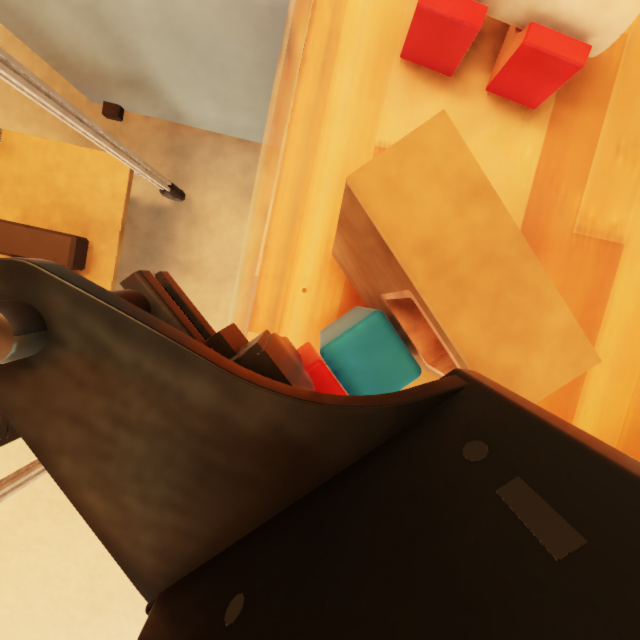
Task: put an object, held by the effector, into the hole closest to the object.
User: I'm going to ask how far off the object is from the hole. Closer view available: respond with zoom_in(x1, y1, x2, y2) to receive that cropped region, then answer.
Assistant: zoom_in(270, 230, 540, 500)
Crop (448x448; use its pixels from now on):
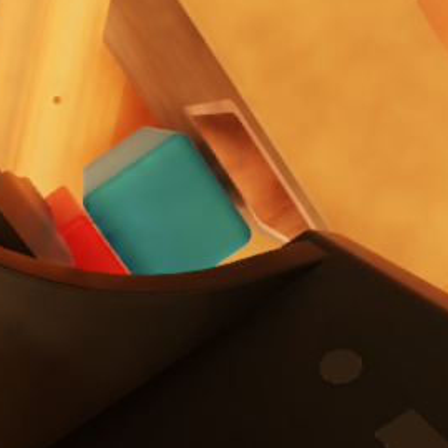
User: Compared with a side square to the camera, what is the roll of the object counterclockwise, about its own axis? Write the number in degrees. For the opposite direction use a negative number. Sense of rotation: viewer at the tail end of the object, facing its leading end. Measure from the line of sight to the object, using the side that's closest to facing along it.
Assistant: -22
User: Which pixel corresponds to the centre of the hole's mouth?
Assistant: (250, 177)
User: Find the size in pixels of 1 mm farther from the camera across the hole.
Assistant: 1.1
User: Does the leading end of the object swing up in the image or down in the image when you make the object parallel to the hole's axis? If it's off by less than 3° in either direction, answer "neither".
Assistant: Down
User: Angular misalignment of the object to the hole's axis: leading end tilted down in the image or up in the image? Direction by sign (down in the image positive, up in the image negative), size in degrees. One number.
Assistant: -4
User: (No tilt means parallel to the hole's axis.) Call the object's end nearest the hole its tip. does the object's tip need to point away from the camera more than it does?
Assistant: no
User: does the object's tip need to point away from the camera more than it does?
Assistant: no
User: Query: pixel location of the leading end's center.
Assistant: (114, 252)
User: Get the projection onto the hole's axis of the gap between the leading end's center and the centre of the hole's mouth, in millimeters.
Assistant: 30
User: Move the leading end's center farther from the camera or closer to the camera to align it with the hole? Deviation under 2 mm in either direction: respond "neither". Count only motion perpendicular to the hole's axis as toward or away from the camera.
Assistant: neither
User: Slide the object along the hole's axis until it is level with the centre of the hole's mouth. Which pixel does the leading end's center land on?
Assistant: (242, 167)
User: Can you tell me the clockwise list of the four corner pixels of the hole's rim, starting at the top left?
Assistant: (189, 114), (234, 112), (336, 266), (260, 222)
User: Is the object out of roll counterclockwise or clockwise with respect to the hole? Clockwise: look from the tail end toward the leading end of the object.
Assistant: Clockwise
